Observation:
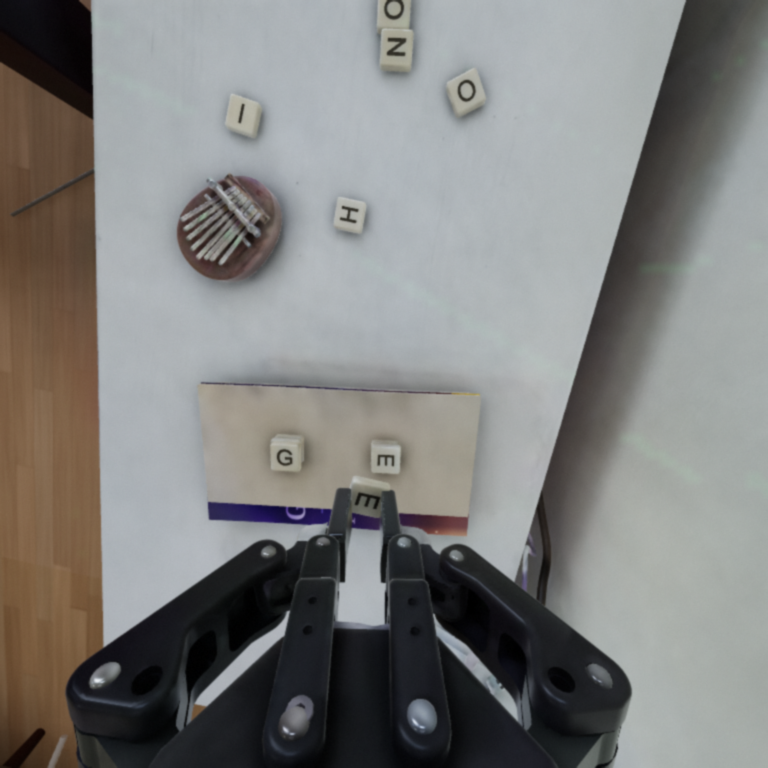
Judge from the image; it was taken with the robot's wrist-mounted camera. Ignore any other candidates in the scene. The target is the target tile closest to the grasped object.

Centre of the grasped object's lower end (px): x=367, y=494
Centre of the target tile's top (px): x=385, y=460
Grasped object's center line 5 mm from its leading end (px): x=366, y=500
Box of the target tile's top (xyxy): [370, 446, 400, 474]
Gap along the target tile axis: 53.9 mm
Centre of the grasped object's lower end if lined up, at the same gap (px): x=380, y=506
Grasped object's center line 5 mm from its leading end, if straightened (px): x=365, y=499
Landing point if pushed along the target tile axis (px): x=375, y=451

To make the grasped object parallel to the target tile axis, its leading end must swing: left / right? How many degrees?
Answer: 5 degrees right

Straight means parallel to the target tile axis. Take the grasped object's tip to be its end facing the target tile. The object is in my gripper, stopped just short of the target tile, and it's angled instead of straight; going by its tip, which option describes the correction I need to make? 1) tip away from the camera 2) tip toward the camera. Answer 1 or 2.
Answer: 1

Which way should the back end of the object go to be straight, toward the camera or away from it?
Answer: Toward the camera, by 9°.

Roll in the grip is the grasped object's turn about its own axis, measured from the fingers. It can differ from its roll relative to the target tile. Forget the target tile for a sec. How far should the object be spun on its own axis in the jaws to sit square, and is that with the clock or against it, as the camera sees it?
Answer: 13 degrees against the clock

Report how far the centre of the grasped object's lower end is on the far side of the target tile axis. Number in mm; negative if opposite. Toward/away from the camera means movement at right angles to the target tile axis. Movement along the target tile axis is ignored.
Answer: -5.6

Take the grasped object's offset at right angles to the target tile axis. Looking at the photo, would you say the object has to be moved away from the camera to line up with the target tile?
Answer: Yes

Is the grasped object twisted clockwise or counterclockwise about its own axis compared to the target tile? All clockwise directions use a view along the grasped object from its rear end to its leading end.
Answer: Clockwise

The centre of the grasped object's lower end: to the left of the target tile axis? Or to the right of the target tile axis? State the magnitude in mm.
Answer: 7.9 mm left

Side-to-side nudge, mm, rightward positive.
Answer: 7.9 mm
